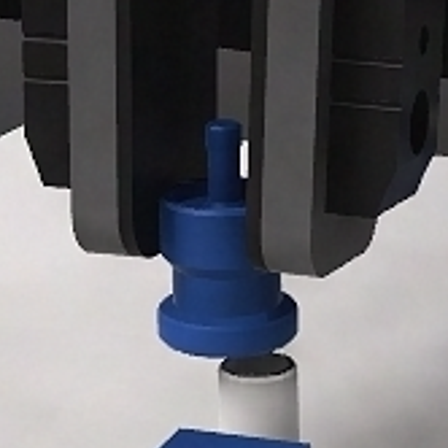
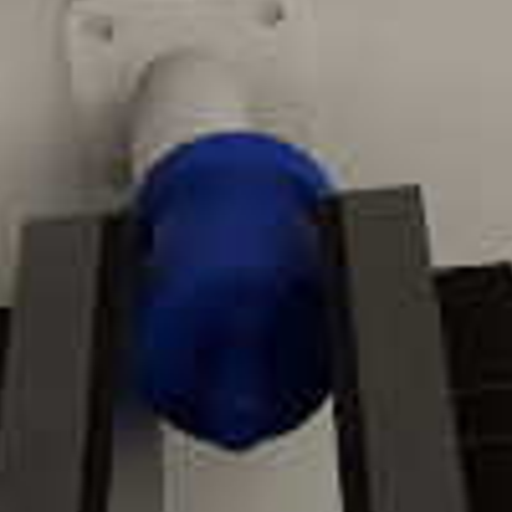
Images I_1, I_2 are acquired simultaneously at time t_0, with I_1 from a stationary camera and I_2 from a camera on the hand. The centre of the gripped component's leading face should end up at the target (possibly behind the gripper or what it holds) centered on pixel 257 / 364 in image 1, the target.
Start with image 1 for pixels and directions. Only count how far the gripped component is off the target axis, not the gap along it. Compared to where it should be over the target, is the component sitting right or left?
left
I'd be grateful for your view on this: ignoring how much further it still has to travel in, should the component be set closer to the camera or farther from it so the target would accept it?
closer
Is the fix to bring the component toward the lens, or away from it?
Toward the lens, 1 mm.
